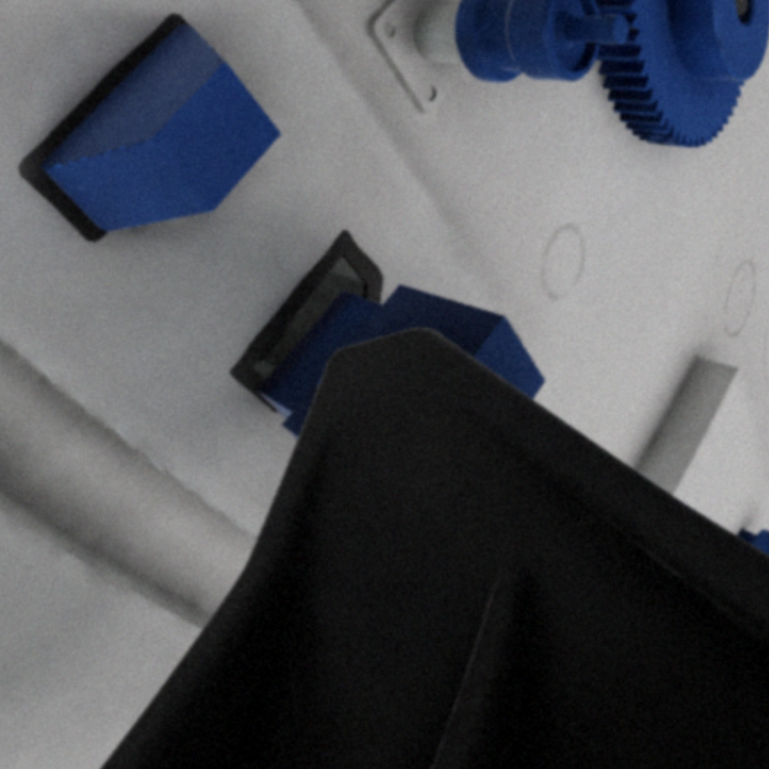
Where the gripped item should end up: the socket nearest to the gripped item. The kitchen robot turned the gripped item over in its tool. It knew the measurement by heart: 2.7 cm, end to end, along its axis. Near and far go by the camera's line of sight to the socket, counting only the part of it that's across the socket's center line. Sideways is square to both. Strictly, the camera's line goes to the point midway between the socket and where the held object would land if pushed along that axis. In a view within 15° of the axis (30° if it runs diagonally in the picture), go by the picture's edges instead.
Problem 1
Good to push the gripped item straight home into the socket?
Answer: Not yet. Tilt the gripped item's tail end 2.9 degrees away from the camera, pivoting on its leading end. Move the gripped item 3.1 mm up in the image. Then push it straight in.
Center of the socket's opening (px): (320, 332)
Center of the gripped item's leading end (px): (317, 358)
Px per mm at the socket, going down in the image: 7.8
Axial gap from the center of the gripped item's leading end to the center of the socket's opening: 1.7 mm
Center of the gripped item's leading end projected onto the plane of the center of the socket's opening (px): (309, 354)
